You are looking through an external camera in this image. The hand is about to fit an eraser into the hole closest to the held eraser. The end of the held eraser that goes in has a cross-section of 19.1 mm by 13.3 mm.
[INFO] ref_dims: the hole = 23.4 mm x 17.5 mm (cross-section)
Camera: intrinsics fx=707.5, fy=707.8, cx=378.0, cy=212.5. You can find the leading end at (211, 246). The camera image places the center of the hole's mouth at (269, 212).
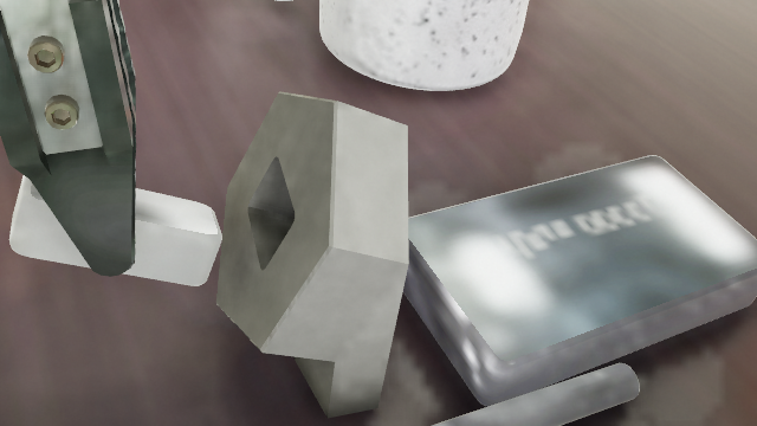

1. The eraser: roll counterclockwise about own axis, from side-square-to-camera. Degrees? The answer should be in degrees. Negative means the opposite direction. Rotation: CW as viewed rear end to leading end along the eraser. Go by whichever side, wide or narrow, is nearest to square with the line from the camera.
-26.7
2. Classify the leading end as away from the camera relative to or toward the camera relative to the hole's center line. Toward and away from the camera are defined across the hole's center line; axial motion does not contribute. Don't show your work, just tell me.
away
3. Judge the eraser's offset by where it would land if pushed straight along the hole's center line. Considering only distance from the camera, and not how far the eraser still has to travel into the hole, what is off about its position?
It is too far from the camera
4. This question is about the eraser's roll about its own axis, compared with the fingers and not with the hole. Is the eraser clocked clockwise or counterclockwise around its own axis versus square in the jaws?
counterclockwise
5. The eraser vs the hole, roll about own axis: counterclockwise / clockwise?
counterclockwise
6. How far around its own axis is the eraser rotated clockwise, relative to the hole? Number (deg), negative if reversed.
-13.8
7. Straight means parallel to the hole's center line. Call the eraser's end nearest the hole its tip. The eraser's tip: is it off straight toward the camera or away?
Toward, by 4.3°.
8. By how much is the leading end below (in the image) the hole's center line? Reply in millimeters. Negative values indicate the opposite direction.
10.6
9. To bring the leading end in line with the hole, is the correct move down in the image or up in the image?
up
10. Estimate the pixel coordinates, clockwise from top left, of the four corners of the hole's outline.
(277, 152), (296, 218), (261, 274), (246, 206)
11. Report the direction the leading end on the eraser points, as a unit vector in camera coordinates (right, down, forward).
[0.86, 0.22, 0.47]
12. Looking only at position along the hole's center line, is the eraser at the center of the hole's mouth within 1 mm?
no
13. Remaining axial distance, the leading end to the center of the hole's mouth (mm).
8.2 mm
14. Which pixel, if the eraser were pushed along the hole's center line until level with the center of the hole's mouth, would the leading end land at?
(243, 252)
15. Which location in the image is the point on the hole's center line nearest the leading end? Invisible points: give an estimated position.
(236, 204)
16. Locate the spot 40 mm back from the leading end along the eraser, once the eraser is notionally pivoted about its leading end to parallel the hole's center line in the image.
(27, 208)
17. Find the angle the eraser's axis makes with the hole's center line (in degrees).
4.3°
